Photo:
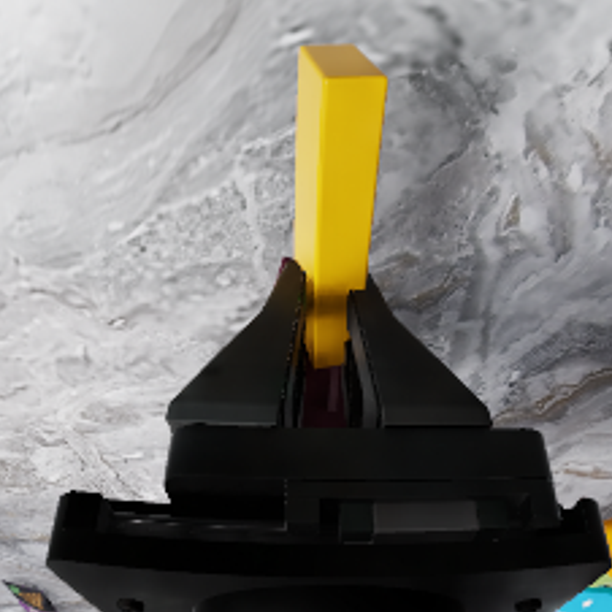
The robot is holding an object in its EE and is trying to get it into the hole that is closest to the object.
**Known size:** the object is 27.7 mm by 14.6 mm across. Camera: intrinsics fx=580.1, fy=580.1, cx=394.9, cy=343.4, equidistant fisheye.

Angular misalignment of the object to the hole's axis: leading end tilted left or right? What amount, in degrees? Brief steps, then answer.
Leading end at (325,335)
50 mm back along its center line: (331,198)
If it were straight, that would be at (381,207)
The difference has a component of 48.6 px left
At about 3.77 px/mm, that's 48.6 / 3.77 = 12.9 mm
Its back end leans asin(12.9 / 50) = 15° that way, so its leading end points right
=> Right, 15 degrees
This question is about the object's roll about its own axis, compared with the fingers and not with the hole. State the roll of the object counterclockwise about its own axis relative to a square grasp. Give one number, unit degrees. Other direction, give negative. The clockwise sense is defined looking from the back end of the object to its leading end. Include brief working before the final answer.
Across its leading end, its midline runs from (303,339) to (347,332)
Square in the fingers, that would run from (302,335) to (348,336)
So it's rolled about 15° counterclockwise
=> +15
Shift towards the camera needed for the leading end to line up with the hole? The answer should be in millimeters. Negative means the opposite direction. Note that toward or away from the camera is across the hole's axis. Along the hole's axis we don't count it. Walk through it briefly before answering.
Leading end at (325,335), hole at (311,368)
Gap along the axis ≈ 15.2 mm
Pushed straight in, it lands at (312,367)
Its miss has a component of 1.4 px farther from the camera
Scale that way ≈ 2.12 px/mm
Offset = 1.4 / 2.12 = 0.7 mm
=> +0.7
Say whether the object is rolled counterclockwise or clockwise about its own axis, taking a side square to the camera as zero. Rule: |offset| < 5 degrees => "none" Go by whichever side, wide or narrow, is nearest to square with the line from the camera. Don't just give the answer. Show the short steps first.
Across its leading end, its midline runs from (303,339) to (347,332)
Square to the camera, that would run from (302,335) to (348,336)
So it's rolled about 16° counterclockwise
=> Counterclockwise
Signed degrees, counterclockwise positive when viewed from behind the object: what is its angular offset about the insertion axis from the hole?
+18
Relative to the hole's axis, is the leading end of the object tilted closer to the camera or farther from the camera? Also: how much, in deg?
Farther, 4 degrees
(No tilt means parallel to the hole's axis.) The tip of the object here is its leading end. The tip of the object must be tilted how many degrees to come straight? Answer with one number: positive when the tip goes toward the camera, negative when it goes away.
+4°
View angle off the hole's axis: 45 degrees
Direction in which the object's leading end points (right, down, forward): [-0.11, 0.71, 0.70]
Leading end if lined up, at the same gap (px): (324,337)
